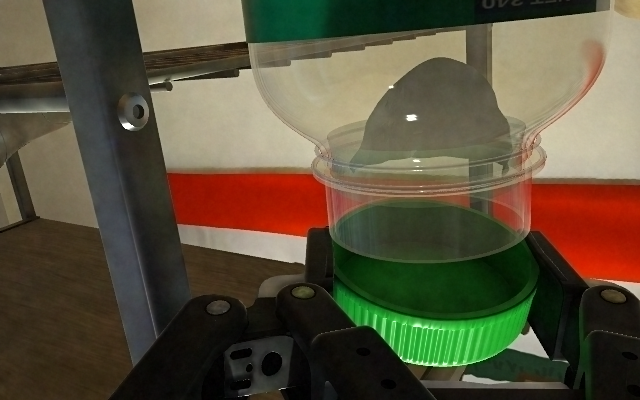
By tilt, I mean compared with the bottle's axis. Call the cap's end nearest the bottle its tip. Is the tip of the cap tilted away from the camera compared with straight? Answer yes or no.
no
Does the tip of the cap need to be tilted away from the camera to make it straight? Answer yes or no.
yes
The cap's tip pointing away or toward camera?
toward
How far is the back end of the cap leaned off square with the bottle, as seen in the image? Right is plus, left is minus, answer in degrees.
-8°
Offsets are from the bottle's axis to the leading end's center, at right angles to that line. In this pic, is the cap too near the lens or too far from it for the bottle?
Too far
